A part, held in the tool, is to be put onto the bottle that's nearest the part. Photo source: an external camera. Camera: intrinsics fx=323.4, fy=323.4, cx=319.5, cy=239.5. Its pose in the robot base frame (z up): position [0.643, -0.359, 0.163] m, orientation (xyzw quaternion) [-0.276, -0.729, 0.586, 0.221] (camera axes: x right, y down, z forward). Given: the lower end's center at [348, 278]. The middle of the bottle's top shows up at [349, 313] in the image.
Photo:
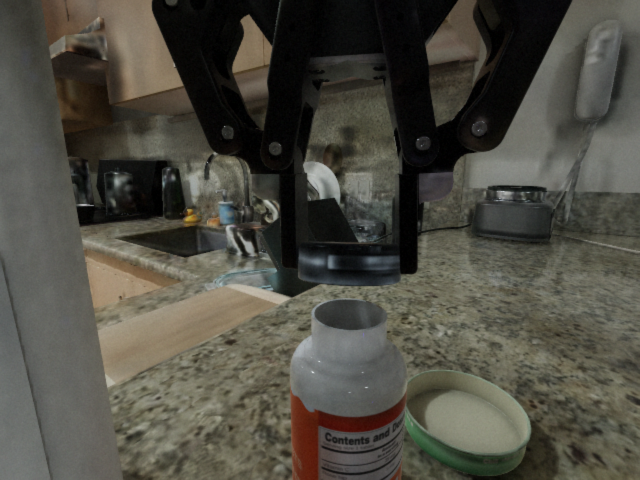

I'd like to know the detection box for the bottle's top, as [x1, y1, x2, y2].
[311, 298, 387, 331]
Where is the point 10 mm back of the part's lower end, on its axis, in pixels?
[349, 253]
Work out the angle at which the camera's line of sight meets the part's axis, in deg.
83
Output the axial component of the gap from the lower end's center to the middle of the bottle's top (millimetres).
16.4
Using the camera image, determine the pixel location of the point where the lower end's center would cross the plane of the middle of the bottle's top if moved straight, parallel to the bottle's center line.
[347, 316]
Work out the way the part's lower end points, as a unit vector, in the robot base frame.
[0.16, 0.14, -0.98]
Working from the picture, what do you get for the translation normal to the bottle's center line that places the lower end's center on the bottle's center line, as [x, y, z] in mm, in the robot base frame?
[-2.9, -2.1, 0.0]
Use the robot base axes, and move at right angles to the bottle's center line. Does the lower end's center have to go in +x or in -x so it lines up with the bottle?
-x
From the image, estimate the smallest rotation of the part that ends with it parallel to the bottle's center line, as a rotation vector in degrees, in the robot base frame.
[-8, 9, 0]
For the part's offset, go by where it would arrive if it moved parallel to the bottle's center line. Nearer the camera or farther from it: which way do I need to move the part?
Farther from it.
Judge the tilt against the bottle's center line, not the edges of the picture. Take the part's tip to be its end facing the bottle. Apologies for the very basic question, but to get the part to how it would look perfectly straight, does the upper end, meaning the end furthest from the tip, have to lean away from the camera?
No
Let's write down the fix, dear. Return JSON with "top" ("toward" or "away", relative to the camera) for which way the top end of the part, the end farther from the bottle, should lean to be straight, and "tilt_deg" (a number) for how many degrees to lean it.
{"top": "toward", "tilt_deg": 12}
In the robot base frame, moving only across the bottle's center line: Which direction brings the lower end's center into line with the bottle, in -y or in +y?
-y
